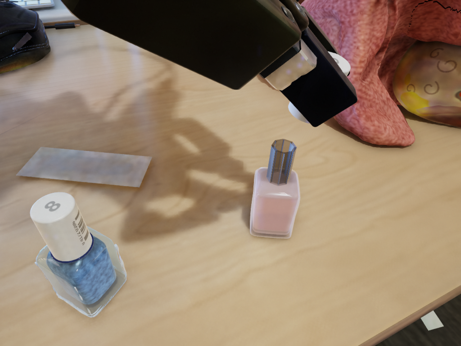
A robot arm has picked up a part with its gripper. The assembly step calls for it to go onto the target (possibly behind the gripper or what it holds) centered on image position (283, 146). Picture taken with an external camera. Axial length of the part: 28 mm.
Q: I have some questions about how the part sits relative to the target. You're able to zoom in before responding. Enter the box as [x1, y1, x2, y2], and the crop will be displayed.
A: [250, 70, 360, 180]
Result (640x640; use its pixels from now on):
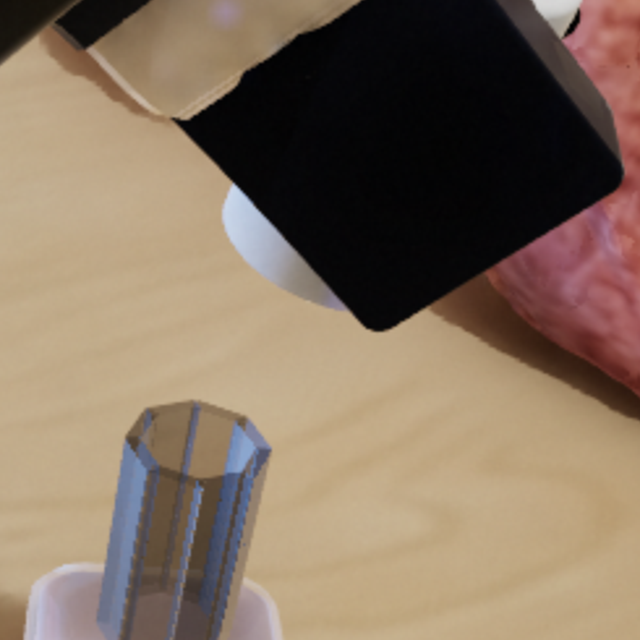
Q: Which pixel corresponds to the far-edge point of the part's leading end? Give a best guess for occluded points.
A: (333, 189)
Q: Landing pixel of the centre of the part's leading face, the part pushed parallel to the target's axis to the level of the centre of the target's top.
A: (273, 472)
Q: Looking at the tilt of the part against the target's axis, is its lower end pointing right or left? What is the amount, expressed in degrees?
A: 13 degrees left
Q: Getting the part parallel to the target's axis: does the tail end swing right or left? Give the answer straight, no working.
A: left
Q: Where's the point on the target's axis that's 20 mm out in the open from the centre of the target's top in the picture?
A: (231, 257)
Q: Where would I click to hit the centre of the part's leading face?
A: (323, 244)
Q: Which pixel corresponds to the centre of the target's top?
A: (198, 442)
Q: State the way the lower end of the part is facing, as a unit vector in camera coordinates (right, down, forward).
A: [-0.23, 0.66, 0.72]
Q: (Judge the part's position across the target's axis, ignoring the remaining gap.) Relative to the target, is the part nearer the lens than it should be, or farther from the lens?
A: Nearer
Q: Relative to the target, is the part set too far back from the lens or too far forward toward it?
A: Too far forward toward the lens, 2 mm.
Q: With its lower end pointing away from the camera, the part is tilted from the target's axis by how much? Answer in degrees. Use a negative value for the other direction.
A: 2
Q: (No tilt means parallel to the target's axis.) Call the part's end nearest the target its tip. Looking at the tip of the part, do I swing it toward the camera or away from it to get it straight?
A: Toward
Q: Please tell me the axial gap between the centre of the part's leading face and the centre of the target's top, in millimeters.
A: 24
